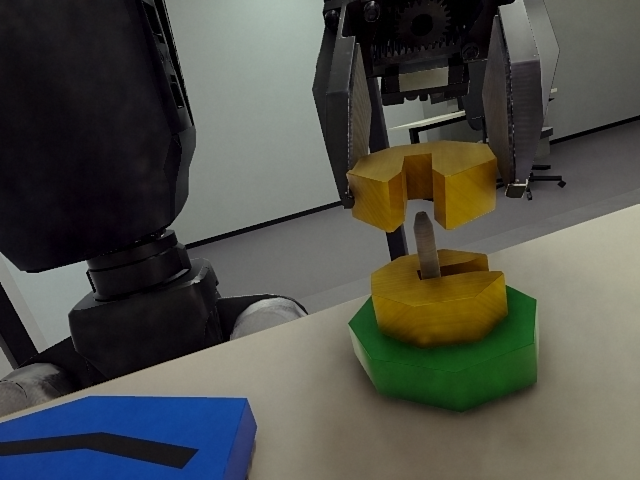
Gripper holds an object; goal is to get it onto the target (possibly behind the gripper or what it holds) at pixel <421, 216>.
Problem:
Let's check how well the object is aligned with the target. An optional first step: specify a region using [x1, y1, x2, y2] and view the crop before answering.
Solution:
[320, 90, 520, 290]
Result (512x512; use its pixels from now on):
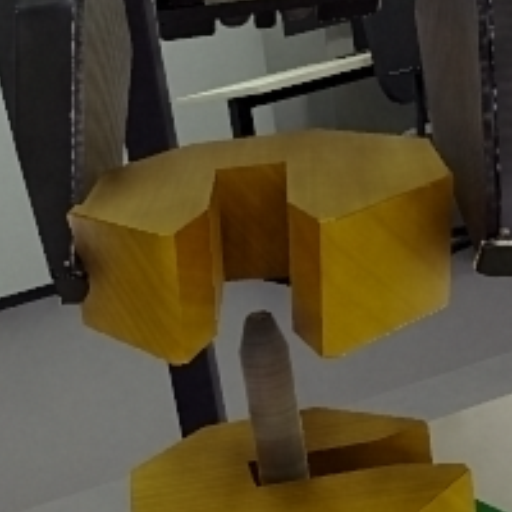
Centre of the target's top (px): [259, 322]
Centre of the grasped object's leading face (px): [256, 291]
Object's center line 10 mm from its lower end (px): [251, 202]
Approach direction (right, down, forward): [0.23, 0.93, 0.28]
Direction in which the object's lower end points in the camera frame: [0.17, 0.89, 0.42]
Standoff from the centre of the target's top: 3.6 mm
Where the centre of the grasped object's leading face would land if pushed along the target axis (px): [261, 321]
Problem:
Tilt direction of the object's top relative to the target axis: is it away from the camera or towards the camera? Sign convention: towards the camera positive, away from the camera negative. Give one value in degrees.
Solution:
+8
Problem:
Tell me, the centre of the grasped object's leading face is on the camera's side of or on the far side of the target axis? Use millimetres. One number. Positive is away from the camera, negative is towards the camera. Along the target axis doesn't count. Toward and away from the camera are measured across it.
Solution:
+0.2
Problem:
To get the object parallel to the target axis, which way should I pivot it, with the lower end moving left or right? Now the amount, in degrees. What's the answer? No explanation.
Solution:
Right, 5°
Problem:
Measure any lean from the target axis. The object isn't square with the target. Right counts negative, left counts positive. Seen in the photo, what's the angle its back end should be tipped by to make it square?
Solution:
5°
